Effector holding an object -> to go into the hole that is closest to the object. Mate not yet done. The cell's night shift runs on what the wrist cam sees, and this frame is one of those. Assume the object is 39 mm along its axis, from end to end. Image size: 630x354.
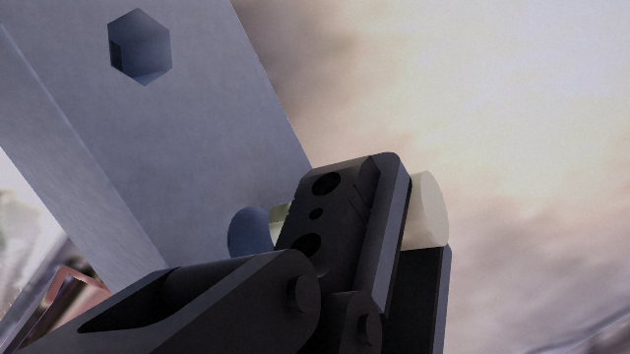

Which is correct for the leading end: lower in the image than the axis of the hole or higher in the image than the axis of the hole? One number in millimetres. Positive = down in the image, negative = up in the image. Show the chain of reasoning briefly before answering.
Leading end at (285, 233), hole at (256, 243)
Gap along the axis ≈ 11.0 mm
Pushed straight in, it lands at (257, 230)
Its miss has a component of 12.5 px up in the image
Scale that way ≈ 3.82 px/mm
Offset = 12.5 / 3.82 = 3.3 mm
Answer: -3.3

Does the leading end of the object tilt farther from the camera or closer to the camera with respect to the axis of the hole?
closer

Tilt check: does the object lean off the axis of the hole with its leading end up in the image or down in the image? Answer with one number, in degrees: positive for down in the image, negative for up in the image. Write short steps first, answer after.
Leading end at (285, 233)
30 mm back along its center line: (397, 215)
If it were straight, that would be at (381, 242)
The difference has a component of 29.9 px up in the image
At about 4.57 px/mm, that's 29.9 / 4.57 = 6.5 mm
Its back end leans asin(6.5 / 30) = 13° that way, so its leading end points down in the image
Answer: +13

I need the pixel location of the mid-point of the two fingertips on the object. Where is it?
(379, 229)

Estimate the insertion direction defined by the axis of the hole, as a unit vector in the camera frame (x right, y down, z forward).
[-0.72, 0.00, 0.70]

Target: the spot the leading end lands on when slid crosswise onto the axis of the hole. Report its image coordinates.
(284, 246)
